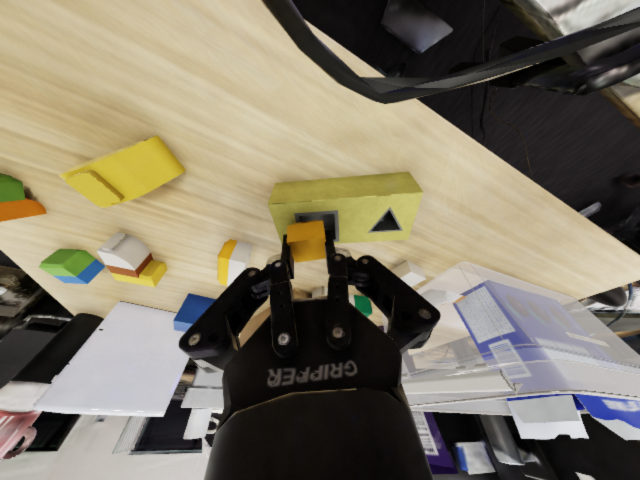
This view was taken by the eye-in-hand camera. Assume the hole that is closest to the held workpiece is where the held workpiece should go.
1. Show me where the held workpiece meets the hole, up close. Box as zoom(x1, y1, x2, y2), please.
zoom(260, 180, 360, 280)
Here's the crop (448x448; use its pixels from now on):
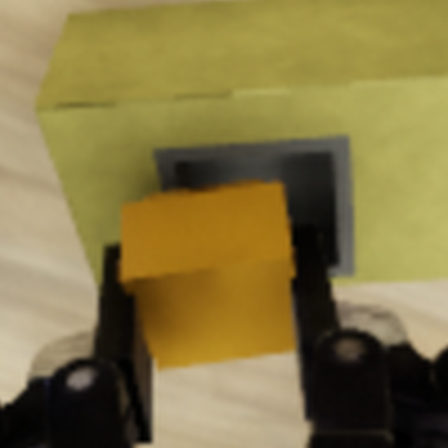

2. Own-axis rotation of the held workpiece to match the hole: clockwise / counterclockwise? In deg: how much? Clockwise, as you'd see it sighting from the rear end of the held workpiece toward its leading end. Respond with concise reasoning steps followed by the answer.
Across its leading end, its midline runs from [153, 236] to [275, 219]
Matched to the hole, that would run from [152, 235] to [275, 219]
So it's rolled about 1° counterclockwise
=> 1° clockwise

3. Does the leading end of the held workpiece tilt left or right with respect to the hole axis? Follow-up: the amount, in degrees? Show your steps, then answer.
Leading end at [213, 227]
20 mm back along its center line: [218, 302]
If it were straight, that would be at [207, 296]
The difference has a component of 11.5 px right
At about 5.05 px/mm, that's 11.5 / 5.05 = 2.3 mm
Its rear end leans asin(2.3 / 20) = 7° that way, so its leading end points left
=> 7° left

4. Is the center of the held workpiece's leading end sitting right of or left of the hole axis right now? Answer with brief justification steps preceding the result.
Leading end at [213, 227], hole at [261, 217]
Gap along the axis ≈ 2.9 mm
Pushed straight in, it lands at [214, 218]
Its miss has a component of 46.0 px left
Scale that way ≈ 4.62 px/mm
Offset = 46.0 / 4.62 = 10.0 mm
=> Left

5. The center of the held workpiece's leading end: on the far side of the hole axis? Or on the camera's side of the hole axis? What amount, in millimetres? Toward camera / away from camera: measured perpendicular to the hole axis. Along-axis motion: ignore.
1.4 mm to the far side
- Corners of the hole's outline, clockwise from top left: [172, 162], [333, 150], [339, 265], [198, 274]
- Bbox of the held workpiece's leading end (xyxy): [138, 175, 281, 274]
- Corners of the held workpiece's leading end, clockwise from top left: [138, 194], [267, 175], [281, 257], [166, 274]
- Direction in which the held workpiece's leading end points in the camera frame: [-0.09, -0.78, 0.62]
